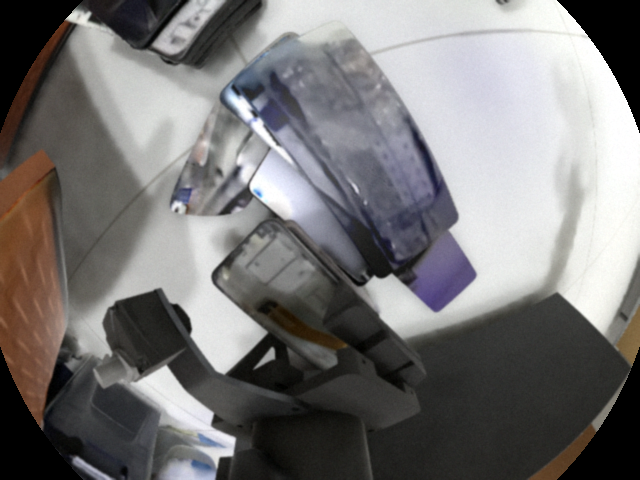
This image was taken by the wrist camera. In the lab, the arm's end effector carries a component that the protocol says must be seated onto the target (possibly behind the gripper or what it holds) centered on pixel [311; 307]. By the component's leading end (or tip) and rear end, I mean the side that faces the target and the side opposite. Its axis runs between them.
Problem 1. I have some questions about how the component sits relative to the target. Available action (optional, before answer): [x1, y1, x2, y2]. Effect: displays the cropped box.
[140, 110, 460, 430]
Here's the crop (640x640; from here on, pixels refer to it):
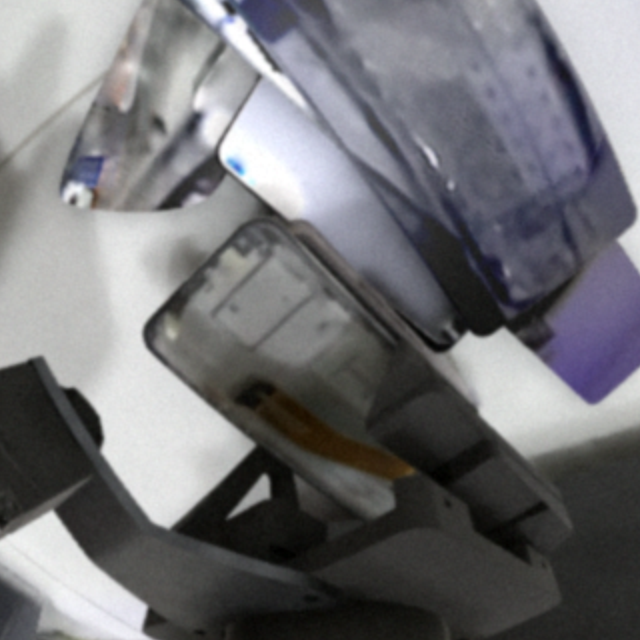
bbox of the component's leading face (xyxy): [138, 203, 522, 535]
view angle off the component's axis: 38.8 degrees
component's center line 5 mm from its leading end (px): (342, 419)
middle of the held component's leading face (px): (343, 412)
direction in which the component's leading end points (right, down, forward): [0.02, -0.34, 0.94]
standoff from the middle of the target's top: 1.6 cm
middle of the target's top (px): (343, 395)
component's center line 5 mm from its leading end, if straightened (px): (343, 420)

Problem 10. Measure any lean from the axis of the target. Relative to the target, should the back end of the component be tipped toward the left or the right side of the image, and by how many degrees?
Toward the right side, 3.6 degrees

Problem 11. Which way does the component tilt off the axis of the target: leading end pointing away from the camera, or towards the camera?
away
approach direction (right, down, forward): [-0.05, -0.40, 0.91]

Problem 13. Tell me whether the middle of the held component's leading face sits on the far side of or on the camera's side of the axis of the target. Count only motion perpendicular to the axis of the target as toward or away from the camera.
camera's side

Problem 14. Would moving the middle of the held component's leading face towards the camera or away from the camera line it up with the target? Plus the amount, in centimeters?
away, 0.4 cm
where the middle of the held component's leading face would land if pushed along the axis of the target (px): (342, 388)
